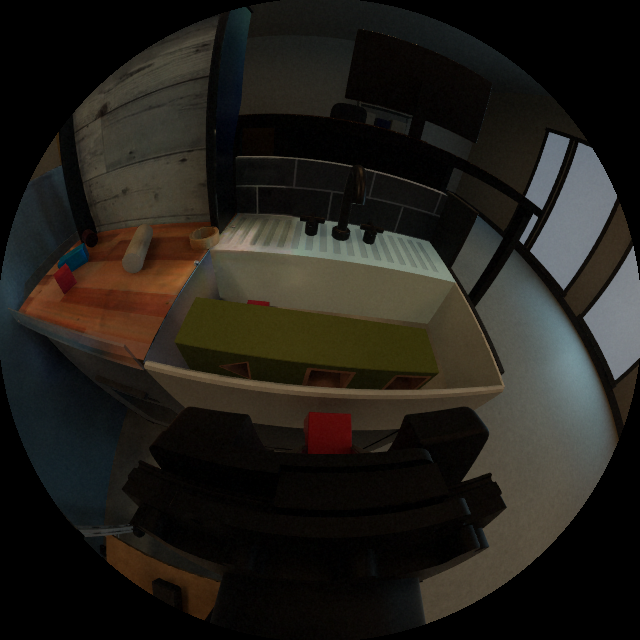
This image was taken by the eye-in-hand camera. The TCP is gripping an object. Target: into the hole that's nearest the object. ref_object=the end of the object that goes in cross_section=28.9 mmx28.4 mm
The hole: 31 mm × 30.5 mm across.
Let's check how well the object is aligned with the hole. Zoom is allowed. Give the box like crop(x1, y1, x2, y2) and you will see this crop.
crop(240, 300, 400, 460)
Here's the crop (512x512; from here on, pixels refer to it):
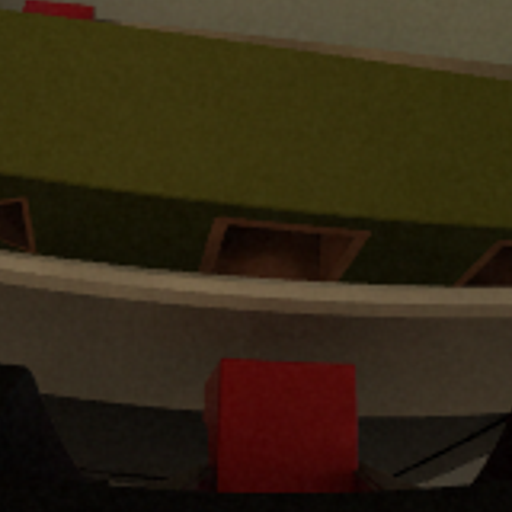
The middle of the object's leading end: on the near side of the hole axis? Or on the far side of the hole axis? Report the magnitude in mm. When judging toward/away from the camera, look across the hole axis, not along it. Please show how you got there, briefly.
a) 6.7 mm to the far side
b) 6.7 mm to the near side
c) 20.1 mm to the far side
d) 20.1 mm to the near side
Leading end at (275, 373), hole at (278, 258)
Gap along the axis ≈ 32.5 mm
Pushed straight in, it lands at (276, 246)
Its miss has a component of 11.8 px to the near side
Scale that way ≈ 1.75 px/mm
Offset = 11.8 / 1.75 = 6.7 mm
So: b
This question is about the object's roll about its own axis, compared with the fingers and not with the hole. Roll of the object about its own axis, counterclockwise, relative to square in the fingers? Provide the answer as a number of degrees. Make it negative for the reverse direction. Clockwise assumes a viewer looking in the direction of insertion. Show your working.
Across its leading end, its midline runs from (211, 369) to (338, 375)
Square in the fingers, that would run from (211, 372) to (340, 372)
So it's rolled about 13° clockwise
So: -13
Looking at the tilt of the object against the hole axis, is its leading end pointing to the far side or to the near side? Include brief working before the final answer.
If it were straight, the object would be seen about 74° from end-on
It's seen about 78° from end-on
Its rear end leans 78 - 74 = 4° to the far side, so its leading end points to the near side
So: Near side
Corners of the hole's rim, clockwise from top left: (227, 224), (355, 236), (322, 285), (209, 276)
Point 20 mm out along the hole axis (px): (278, 331)
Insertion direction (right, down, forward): [0.02, -0.75, 0.66]
